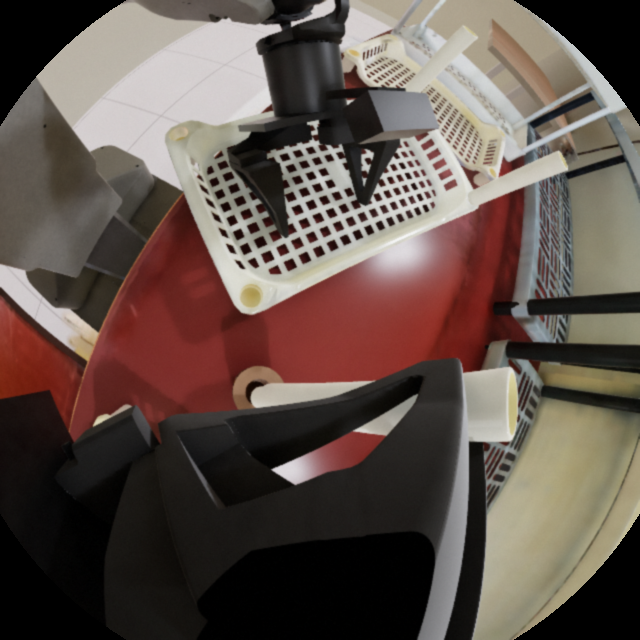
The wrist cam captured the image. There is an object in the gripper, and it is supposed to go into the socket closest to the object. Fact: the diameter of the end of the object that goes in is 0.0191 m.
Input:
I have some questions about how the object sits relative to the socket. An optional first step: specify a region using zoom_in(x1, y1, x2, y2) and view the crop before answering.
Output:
zoom_in(220, 360, 320, 460)
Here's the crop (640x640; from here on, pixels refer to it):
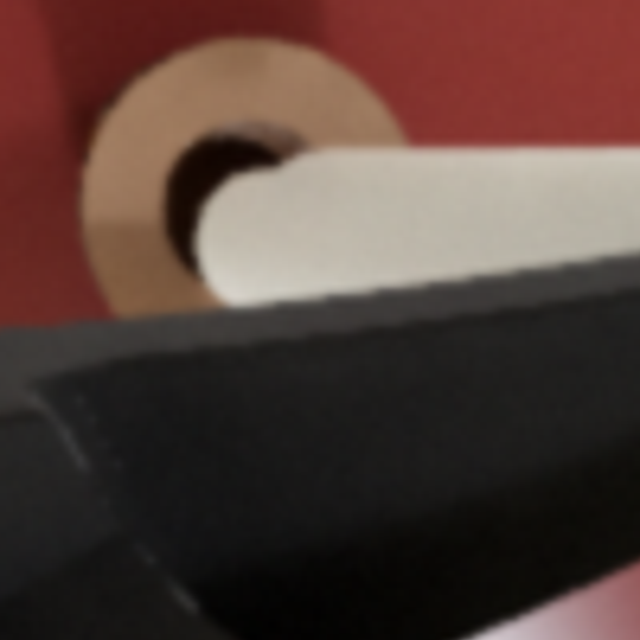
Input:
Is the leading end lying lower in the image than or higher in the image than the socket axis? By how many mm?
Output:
Lower, 3.6 mm
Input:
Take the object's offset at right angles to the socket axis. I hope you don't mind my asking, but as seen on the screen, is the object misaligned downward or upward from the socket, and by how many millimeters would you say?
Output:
Downward, 3.6 mm
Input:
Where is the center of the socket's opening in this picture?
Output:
[252, 209]
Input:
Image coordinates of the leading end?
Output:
[262, 242]
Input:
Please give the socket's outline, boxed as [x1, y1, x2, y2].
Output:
[162, 119, 342, 299]
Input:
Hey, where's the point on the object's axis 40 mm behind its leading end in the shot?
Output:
[476, 267]
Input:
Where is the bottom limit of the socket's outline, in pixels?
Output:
[250, 299]
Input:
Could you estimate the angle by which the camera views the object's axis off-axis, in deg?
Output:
26°
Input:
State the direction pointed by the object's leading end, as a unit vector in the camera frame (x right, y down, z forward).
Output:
[-0.63, 0.20, 0.75]
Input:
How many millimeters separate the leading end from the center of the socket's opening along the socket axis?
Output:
Hard to tell when looking along the axis: about 7 to 27 mm. A look from the side would help.
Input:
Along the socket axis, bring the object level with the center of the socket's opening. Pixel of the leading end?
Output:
[246, 240]
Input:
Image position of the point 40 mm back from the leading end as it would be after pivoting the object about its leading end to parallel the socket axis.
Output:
[313, 245]
